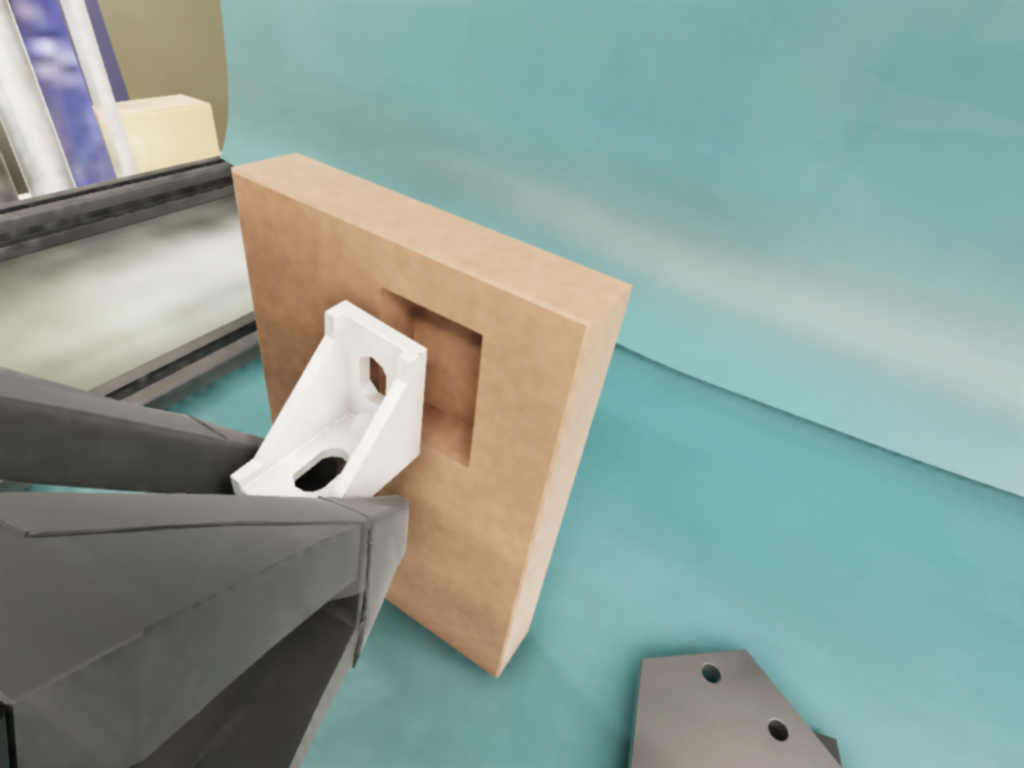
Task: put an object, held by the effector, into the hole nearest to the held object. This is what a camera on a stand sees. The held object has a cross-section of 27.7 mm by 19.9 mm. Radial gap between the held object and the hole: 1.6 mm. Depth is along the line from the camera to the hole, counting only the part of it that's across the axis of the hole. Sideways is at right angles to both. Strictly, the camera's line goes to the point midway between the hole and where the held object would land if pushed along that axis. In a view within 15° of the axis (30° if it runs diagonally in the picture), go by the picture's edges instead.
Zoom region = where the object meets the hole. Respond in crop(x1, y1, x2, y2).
crop(120, 140, 540, 560)
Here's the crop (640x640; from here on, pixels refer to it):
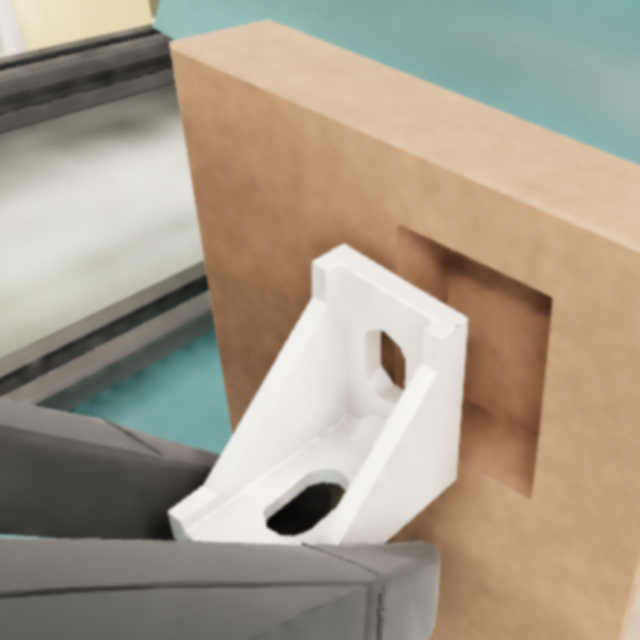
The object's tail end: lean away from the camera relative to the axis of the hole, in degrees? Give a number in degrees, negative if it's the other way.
3
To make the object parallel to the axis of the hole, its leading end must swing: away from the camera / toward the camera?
away
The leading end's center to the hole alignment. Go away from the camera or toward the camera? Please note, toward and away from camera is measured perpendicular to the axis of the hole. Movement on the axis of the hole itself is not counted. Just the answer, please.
toward
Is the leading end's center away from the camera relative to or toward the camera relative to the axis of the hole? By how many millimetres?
away, 6.2 mm
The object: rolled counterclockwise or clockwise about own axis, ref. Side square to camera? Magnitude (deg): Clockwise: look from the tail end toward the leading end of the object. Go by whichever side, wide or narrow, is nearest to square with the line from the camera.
counterclockwise, 34°
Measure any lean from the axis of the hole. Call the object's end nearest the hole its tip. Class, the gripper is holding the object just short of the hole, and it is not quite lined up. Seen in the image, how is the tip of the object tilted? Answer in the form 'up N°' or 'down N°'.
up 2°
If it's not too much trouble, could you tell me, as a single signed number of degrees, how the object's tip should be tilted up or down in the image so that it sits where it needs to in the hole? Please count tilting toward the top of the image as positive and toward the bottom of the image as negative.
-2°
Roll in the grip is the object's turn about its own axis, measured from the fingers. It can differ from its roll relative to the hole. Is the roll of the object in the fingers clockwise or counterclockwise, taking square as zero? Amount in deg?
clockwise, 13°
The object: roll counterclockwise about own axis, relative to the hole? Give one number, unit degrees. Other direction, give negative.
-5
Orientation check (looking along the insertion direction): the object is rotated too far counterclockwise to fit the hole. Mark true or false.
False
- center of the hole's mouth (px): (465, 368)
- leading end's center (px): (401, 367)
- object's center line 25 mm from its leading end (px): (235, 489)
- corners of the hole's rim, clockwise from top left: (393, 221), (557, 299), (531, 500), (394, 421)
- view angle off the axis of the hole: 51°
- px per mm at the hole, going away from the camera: 5.2
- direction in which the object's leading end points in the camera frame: [0.53, -0.51, 0.68]
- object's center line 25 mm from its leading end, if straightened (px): (233, 480)
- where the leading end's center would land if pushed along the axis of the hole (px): (417, 355)
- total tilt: 3°
